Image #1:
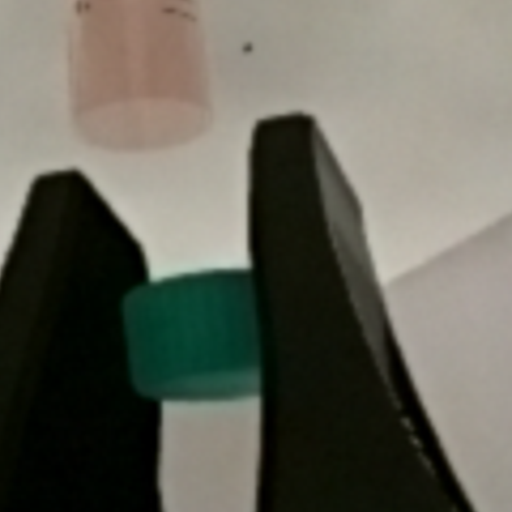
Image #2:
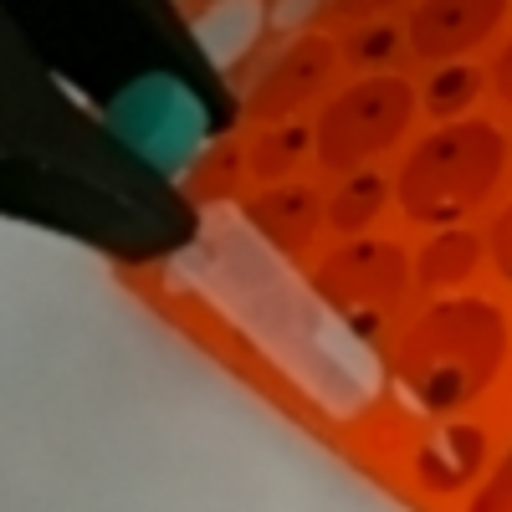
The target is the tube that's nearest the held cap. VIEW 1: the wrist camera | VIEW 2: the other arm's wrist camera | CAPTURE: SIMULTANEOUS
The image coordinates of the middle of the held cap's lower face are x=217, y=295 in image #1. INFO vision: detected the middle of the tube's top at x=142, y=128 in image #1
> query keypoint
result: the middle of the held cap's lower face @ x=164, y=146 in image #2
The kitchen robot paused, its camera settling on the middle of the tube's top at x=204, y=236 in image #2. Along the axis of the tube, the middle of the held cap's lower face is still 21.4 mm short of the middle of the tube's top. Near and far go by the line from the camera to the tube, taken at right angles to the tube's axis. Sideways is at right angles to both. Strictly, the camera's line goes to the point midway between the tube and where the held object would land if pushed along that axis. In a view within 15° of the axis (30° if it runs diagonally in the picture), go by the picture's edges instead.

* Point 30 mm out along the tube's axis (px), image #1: x=162, y=375
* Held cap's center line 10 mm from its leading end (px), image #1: x=226, y=380
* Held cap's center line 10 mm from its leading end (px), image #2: x=135, y=116
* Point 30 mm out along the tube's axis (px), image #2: x=122, y=151
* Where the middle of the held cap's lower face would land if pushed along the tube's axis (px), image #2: x=220, y=206
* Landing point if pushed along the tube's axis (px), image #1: x=200, y=121
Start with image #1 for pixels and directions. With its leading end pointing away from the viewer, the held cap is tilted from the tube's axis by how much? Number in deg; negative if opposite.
+1.2
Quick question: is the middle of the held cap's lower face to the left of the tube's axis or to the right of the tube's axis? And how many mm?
6.8 mm right
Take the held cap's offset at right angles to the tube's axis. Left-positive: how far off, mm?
-6.8 mm
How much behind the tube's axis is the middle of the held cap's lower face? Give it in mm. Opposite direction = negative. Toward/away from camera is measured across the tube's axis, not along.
-0.7
